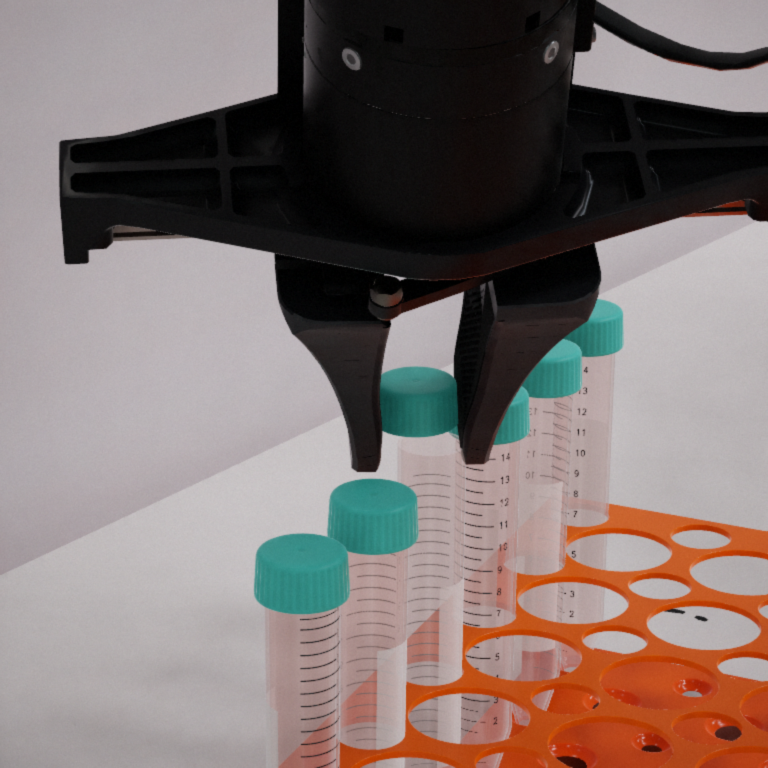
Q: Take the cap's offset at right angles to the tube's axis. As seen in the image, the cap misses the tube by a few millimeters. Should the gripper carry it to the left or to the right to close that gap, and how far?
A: To the right, 4 mm

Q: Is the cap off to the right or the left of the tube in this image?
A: The left

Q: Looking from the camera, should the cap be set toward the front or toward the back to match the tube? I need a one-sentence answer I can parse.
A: It should be set toward the front.

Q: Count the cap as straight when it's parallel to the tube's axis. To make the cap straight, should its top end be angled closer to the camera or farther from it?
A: It should be angled farther from the camera.

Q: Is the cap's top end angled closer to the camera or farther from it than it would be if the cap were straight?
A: It's angled closer to the camera.
